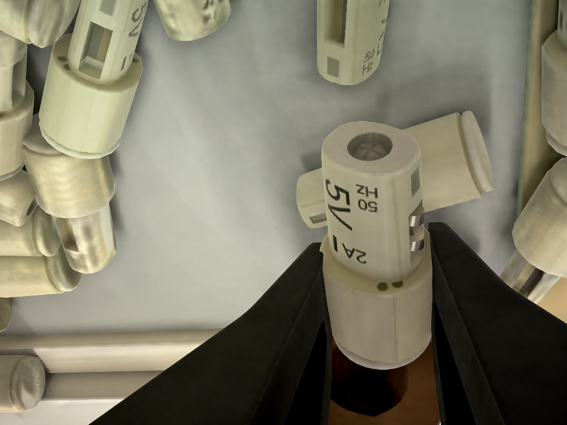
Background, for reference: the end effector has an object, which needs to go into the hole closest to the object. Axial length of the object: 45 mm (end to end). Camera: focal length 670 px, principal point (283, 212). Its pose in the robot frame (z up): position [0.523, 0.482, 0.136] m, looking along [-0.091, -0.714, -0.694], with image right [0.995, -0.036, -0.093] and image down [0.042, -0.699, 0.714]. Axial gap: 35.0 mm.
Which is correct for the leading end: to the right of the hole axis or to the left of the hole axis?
Right

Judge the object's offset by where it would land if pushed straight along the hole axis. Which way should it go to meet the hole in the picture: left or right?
Left

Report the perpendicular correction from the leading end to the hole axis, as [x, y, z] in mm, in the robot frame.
[-1.4, 0.0, -10.9]
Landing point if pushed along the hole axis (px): (367, 416)

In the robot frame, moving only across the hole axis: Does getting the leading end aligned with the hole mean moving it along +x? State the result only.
No
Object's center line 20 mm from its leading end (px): (377, 259)

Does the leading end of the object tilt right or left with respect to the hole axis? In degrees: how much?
8 degrees right

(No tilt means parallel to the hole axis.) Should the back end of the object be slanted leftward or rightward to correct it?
It should be slanted rightward.

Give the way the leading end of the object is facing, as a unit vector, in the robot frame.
[0.11, -0.99, 0.03]

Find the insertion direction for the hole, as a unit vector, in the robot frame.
[-0.02, -1.00, 0.00]
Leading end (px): (381, 329)

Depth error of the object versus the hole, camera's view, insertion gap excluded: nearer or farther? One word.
nearer

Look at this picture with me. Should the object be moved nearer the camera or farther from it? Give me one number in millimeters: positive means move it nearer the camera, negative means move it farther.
-11 mm
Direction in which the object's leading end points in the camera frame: [0.14, 0.72, 0.68]

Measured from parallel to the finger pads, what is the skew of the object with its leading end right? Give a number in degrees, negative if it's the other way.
0
